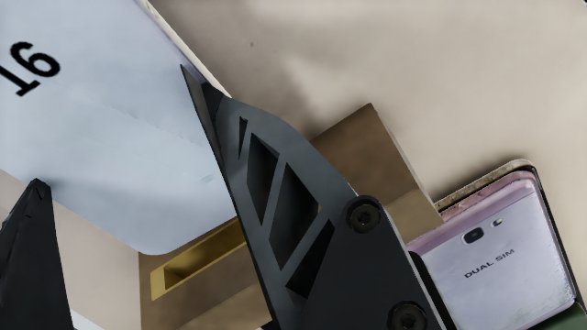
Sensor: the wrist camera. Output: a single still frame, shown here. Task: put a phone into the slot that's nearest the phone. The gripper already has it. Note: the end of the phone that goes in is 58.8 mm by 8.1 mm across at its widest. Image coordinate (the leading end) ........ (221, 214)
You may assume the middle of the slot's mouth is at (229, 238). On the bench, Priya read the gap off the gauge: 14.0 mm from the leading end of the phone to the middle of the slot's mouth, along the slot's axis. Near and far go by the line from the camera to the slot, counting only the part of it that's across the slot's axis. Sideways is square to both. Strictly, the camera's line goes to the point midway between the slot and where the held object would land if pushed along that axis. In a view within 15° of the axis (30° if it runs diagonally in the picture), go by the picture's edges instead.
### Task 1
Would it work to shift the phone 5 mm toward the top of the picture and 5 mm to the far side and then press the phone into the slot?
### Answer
Not yet. That move goes the wrong way. Tilt the phone's tail end 7° to the far side, pivoting on its leading end. Shift the phone 5 mm toward the bottom of the picture and 5 mm to the far side. Then guide it straight in.
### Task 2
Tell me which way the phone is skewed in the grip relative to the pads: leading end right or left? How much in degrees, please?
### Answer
1° right
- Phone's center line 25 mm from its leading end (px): (179, 179)
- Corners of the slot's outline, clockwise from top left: (163, 266), (294, 184), (301, 206), (165, 290)
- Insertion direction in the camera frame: [0.52, 0.53, 0.67]
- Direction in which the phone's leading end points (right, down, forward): [0.44, 0.50, 0.75]
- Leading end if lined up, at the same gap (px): (205, 220)
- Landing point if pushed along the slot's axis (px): (245, 232)
